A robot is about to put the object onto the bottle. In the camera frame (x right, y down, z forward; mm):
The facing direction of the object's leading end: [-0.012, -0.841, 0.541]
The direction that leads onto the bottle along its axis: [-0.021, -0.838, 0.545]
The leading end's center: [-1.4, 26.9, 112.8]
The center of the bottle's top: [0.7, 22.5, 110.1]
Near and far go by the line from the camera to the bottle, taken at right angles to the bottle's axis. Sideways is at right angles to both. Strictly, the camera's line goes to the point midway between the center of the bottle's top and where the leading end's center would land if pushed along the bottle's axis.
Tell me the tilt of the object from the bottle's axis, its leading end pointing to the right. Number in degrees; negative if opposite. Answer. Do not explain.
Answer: 1

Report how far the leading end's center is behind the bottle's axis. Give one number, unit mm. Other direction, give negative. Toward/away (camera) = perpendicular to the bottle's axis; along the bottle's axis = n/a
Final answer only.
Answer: 5

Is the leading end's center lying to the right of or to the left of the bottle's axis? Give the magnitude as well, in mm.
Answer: left, 2 mm
